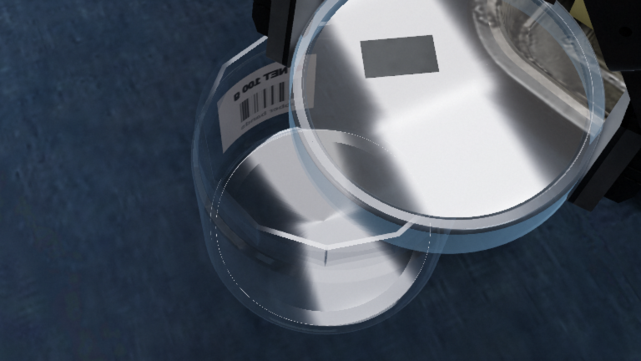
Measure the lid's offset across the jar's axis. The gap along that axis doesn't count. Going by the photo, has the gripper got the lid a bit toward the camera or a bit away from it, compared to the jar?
A bit away from the camera, 6.3 mm.
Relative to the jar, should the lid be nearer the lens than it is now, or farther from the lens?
Nearer
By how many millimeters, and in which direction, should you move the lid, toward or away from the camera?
6.3 mm toward the camera
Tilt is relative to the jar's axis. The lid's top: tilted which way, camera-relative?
Toward the camera.
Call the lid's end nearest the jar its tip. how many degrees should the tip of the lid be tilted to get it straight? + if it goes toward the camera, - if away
+5°
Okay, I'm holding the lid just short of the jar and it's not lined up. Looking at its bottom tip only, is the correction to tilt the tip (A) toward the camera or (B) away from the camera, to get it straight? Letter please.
A
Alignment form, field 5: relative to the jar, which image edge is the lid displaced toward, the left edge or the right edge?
Right edge
